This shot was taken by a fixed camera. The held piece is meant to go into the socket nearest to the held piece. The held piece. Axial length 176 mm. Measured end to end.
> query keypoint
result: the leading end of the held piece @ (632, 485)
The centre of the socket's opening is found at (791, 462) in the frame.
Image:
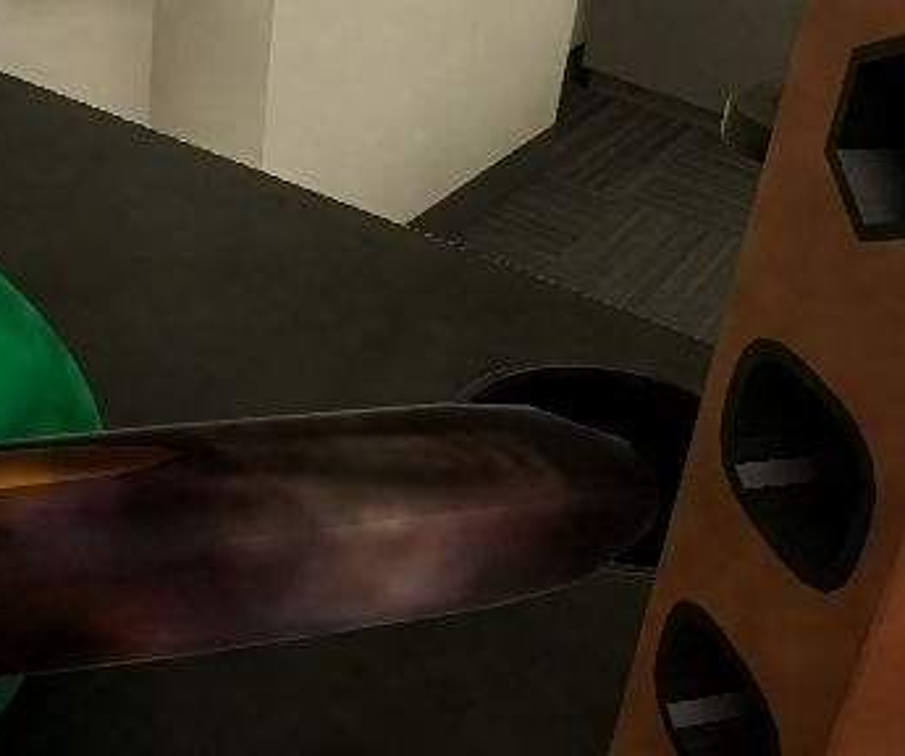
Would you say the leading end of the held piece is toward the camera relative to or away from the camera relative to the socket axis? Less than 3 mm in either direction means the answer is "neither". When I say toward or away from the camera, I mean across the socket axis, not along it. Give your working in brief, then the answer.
Leading end at (632, 485), socket at (791, 462)
Gap along the axis ≈ 16.3 mm
Pushed straight in, it lands at (764, 471)
Its miss has a component of 27.4 px away from the camera
Scale that way ≈ 5.01 px/mm
Offset = 27.4 / 5.01 = 5.5 mm
Final answer: away
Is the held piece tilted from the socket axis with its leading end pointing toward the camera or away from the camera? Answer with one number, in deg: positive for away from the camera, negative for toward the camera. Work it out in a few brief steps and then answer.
If it were straight, the held piece would be seen about 63° from end-on
It's seen about 59° from end-on
Its tail end leans 63 - 59 = 4° toward the camera, so its leading end points away from the camera
Final answer: 4
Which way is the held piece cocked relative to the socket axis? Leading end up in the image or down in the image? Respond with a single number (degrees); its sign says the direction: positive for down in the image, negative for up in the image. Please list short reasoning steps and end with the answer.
Leading end at (632, 485)
50 mm back along its center line: (143, 529)
If it were straight, that would be at (136, 538)
The difference has a component of 8.5 px up in the image
At about 11.36 px/mm, that's 8.5 / 11.36 = 0.7 mm
Its tail end leans asin(0.7 / 50) = 1° that way, so its leading end points down in the image
Final answer: 1
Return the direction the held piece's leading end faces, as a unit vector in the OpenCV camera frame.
[0.86, -0.04, 0.51]
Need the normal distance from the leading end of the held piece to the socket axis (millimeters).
5.5 mm
